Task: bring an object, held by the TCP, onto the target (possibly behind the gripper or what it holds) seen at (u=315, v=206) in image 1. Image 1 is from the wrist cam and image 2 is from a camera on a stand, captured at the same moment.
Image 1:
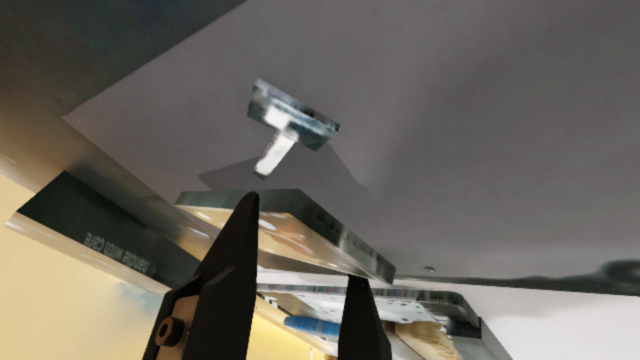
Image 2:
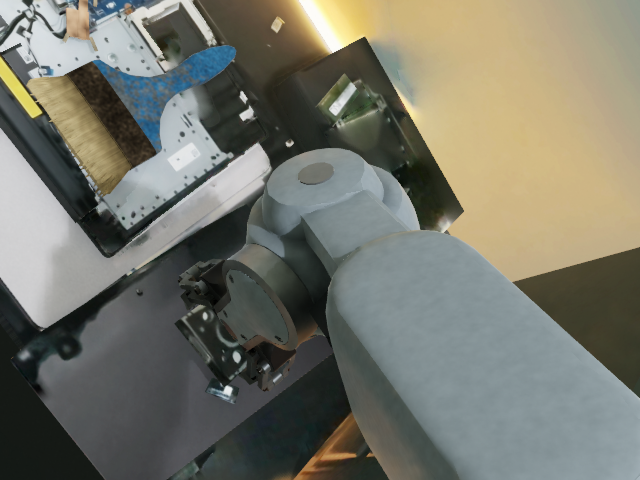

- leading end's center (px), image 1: (278, 224)
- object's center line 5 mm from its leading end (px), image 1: (273, 234)
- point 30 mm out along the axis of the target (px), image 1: (295, 260)
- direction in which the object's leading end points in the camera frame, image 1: [0.34, -0.85, 0.40]
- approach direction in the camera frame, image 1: [0.29, -0.75, 0.59]
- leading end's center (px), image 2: (231, 329)
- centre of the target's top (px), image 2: (210, 330)
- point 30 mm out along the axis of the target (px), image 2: (224, 324)
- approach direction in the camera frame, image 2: [-0.56, 0.26, 0.79]
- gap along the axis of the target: 16.7 mm
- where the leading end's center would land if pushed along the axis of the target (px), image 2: (223, 332)
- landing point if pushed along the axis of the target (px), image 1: (290, 197)

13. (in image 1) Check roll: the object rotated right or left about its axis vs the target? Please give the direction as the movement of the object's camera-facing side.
left

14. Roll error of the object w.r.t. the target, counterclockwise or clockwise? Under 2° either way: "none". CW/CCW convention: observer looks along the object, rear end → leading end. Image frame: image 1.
counterclockwise

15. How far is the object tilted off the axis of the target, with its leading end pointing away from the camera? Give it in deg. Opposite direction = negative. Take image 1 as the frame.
-13

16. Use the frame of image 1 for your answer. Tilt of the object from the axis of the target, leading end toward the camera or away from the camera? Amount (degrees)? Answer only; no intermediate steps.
toward, 13°

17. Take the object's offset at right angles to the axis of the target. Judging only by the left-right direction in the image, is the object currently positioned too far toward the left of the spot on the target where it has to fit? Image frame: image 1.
Yes

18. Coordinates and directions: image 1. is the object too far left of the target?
yes

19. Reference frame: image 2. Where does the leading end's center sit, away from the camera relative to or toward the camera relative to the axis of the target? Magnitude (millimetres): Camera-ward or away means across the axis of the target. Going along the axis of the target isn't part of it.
away, 12.4 mm

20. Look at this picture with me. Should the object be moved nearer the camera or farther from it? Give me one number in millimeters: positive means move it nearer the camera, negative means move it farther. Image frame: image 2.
+12.4 mm
